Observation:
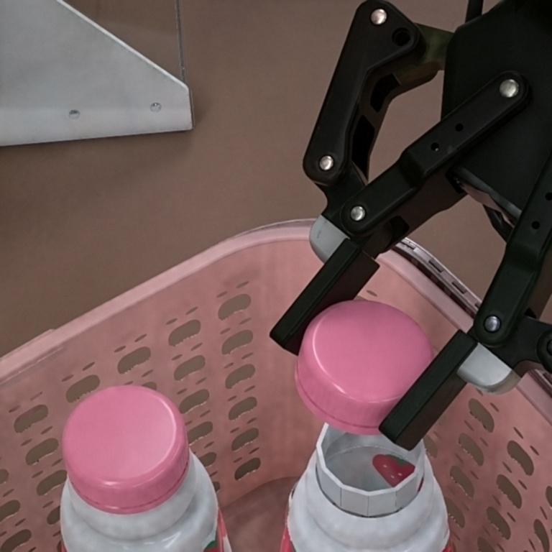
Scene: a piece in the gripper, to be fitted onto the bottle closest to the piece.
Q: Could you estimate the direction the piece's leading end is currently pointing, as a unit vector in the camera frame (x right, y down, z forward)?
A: [-0.14, 0.65, 0.74]
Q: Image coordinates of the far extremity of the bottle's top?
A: (372, 401)
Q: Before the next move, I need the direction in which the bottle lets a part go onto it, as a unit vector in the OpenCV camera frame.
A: [0.02, 0.60, 0.80]
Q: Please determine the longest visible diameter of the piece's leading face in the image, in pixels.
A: 133 px
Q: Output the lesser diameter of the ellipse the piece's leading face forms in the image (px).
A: 102 px
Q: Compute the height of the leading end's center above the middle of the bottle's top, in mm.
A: 32 mm
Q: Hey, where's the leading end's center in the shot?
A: (360, 380)
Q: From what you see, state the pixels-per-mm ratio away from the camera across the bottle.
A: 2.7
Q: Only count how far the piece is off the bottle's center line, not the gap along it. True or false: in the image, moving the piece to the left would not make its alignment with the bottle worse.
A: False
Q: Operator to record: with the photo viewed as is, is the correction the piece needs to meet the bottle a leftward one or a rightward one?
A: Rightward
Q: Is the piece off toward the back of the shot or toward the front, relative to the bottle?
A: Toward the back
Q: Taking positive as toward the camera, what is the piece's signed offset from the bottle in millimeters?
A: -4 mm
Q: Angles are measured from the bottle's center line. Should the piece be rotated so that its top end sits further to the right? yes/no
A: no
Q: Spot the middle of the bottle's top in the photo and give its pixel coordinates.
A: (371, 447)
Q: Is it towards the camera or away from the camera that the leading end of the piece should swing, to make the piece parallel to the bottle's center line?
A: Away
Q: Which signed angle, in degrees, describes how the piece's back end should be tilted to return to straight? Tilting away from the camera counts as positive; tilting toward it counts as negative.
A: -5°
